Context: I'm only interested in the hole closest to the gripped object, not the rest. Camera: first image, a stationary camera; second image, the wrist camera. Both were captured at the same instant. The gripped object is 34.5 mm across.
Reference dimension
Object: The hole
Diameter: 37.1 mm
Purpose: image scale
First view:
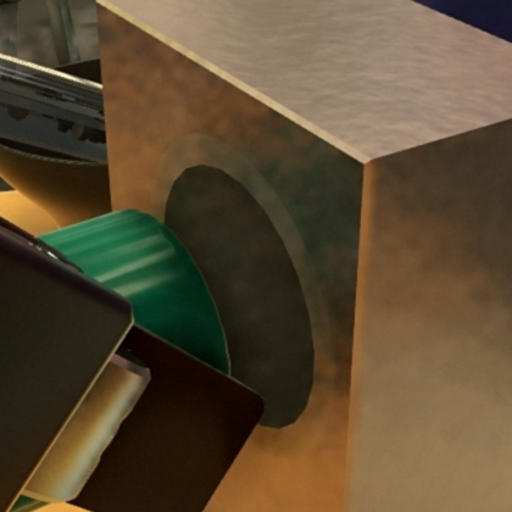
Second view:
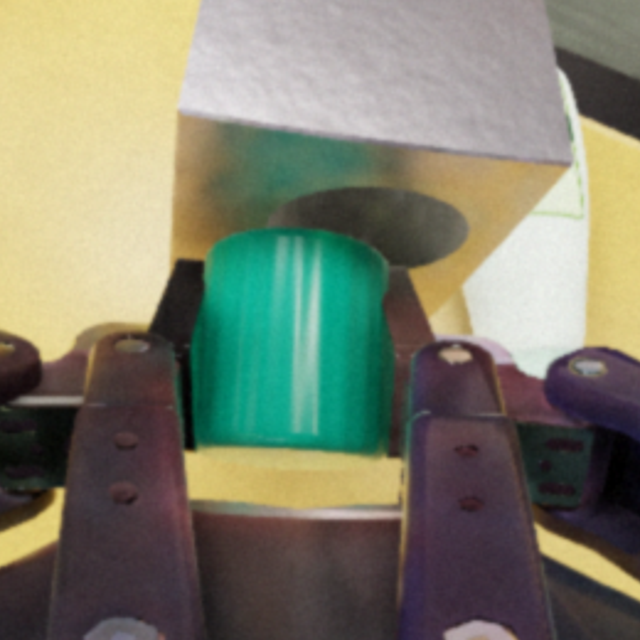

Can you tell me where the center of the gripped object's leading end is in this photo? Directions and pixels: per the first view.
(170, 320)
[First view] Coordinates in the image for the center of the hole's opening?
(232, 299)
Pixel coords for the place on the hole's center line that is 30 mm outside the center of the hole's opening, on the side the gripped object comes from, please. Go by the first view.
(13, 378)
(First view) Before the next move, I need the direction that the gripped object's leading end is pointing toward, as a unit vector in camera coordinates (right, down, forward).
[0.74, -0.29, 0.61]
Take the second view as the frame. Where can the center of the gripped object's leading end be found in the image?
(297, 261)
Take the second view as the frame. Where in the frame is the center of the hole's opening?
(367, 234)
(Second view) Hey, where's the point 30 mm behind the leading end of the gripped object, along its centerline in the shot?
(288, 415)
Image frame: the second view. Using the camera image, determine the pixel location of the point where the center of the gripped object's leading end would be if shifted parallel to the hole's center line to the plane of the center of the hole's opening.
(298, 246)
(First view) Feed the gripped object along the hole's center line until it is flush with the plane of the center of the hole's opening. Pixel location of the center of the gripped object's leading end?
(190, 313)
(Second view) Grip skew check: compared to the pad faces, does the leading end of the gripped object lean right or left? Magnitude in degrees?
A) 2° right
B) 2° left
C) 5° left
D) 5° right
A
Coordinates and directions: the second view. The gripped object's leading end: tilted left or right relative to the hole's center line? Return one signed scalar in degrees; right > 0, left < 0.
-1
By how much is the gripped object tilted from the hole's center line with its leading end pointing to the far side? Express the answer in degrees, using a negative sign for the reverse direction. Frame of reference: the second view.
0
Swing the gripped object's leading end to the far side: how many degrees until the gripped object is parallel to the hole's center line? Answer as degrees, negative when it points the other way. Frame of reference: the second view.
0
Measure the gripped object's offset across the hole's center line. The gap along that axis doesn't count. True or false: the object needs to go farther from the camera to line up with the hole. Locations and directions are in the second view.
False
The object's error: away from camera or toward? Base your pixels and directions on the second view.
Away from the camera.
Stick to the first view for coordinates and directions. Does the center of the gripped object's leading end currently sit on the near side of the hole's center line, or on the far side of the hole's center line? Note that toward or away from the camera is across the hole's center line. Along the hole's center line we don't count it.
far side
